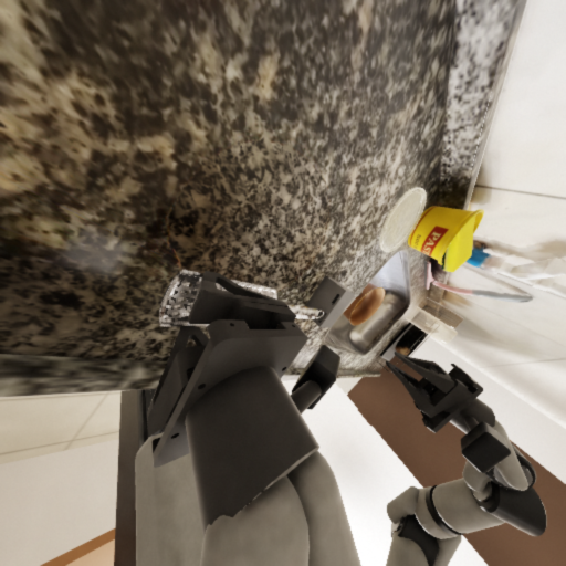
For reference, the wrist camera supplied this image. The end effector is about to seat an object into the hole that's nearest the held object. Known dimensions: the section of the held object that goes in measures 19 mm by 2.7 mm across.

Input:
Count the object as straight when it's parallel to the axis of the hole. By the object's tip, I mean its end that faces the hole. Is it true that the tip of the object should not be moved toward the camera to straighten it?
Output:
Yes
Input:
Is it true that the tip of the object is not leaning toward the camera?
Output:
No
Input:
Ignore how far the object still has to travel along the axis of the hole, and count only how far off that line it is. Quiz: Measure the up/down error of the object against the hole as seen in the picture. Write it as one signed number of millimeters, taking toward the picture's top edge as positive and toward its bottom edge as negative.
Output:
+5 mm
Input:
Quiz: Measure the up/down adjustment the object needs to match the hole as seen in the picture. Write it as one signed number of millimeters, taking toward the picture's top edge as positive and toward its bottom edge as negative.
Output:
-5 mm
